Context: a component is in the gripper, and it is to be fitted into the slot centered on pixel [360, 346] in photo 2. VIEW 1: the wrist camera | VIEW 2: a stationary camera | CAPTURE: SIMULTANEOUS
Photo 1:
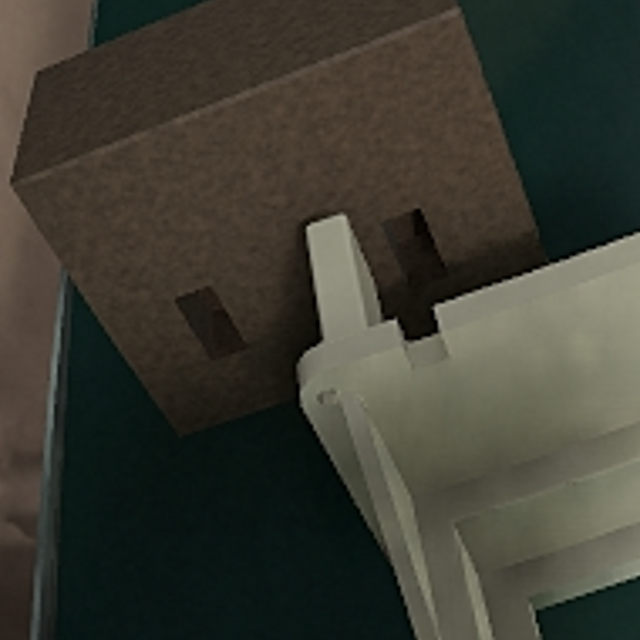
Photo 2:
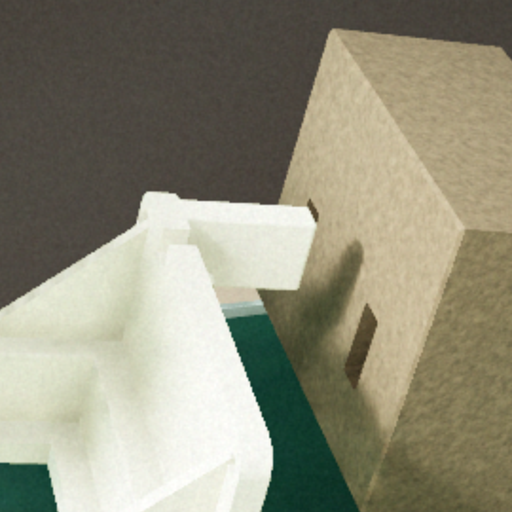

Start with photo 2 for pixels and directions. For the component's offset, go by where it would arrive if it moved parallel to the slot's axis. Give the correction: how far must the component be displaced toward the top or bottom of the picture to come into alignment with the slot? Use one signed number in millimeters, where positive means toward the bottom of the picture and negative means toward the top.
+13.8 mm
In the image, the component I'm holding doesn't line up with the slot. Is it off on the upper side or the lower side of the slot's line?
upper
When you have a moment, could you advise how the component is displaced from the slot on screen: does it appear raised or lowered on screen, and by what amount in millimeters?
Raised, 13.8 mm
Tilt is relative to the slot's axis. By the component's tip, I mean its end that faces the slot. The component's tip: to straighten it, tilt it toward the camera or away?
Away, by 2°.
